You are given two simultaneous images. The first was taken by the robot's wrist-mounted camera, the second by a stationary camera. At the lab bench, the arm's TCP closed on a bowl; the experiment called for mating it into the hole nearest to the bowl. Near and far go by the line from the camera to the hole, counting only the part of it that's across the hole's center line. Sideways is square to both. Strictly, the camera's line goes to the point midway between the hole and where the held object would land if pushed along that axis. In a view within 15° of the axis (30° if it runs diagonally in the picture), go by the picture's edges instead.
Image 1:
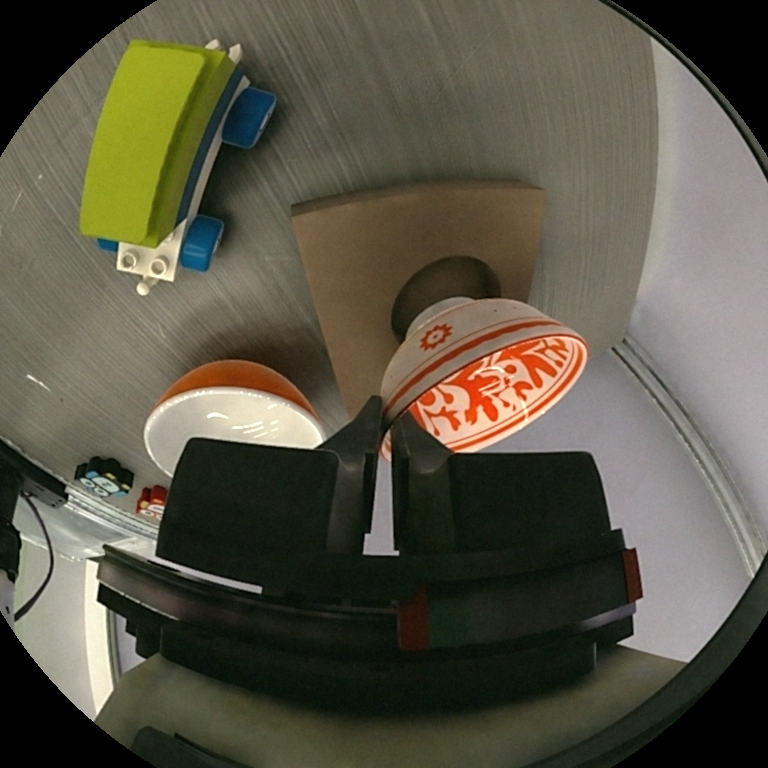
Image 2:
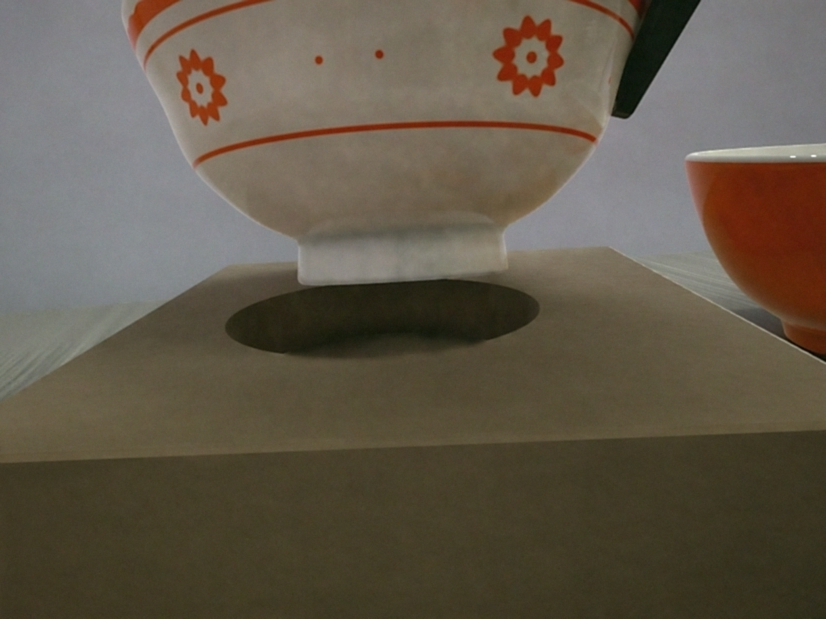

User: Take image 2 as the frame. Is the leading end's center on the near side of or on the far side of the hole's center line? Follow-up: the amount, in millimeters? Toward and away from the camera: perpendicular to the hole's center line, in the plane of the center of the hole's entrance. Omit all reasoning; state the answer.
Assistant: 7.9 mm to the far side
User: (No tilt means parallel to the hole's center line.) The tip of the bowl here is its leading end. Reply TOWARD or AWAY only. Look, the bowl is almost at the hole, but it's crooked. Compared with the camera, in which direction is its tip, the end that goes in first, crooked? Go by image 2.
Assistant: TOWARD
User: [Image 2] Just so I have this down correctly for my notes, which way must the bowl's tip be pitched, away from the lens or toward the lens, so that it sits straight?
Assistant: Away
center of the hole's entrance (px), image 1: [449, 311]
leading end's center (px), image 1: [445, 329]
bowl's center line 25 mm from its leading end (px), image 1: [463, 361]
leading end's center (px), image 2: [403, 278]
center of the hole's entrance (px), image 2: [383, 309]
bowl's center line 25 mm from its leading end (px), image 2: [397, 174]
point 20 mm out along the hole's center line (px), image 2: [378, 223]
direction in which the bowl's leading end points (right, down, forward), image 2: [0.06, 1.00, 0.08]
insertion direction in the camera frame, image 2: [0.05, 0.97, 0.24]
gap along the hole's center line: 5.5 mm
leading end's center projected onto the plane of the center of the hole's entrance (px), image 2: [404, 300]
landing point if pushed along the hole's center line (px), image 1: [441, 324]
